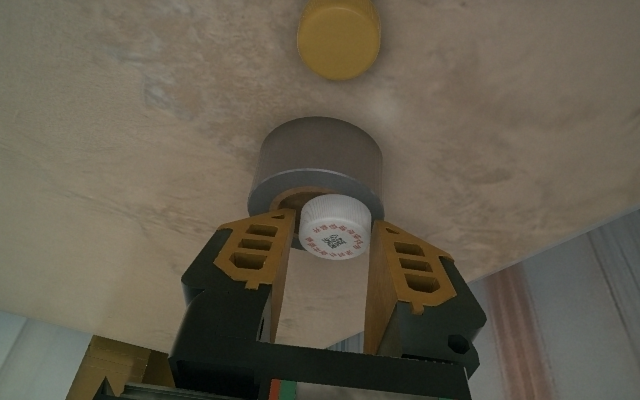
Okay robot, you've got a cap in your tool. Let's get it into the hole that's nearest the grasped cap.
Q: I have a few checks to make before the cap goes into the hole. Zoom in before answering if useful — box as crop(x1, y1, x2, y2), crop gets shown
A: crop(250, 120, 450, 320)
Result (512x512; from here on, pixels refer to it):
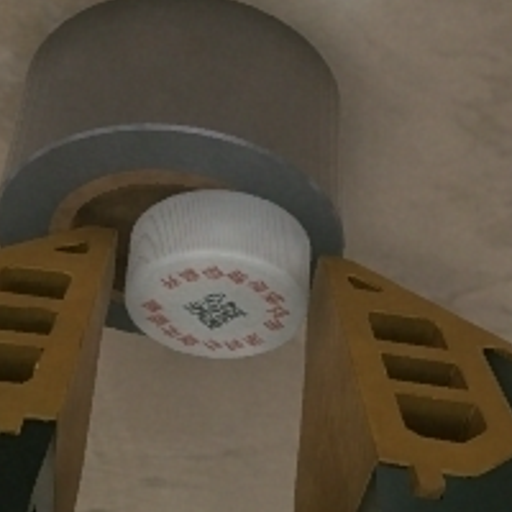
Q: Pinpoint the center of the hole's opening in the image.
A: (167, 247)
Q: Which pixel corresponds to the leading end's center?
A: (220, 248)
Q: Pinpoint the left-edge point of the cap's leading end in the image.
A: (131, 239)
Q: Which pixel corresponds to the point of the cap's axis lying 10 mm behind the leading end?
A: (216, 296)
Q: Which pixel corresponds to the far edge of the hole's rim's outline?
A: (164, 302)
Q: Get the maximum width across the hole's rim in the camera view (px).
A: 199 px
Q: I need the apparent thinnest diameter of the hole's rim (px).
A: 118 px
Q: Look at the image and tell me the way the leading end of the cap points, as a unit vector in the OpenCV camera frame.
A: [0.09, -0.76, 0.65]
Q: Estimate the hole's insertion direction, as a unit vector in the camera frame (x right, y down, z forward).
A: [0.08, -0.78, 0.62]
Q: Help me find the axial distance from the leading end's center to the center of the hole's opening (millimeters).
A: 1 mm
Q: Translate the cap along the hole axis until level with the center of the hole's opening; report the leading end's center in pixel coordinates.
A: (220, 245)
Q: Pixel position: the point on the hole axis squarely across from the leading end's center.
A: (166, 249)
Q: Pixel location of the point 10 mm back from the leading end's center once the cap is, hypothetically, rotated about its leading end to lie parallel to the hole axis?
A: (216, 297)
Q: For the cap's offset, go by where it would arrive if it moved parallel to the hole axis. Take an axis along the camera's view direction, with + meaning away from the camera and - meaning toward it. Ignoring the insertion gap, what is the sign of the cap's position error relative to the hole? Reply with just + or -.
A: -
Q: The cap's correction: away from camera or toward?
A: Away from the camera.
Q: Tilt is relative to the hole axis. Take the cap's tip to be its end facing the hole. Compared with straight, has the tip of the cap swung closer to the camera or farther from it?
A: farther
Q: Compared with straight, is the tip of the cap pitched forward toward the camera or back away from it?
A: The tip is pitched back away from the camera.
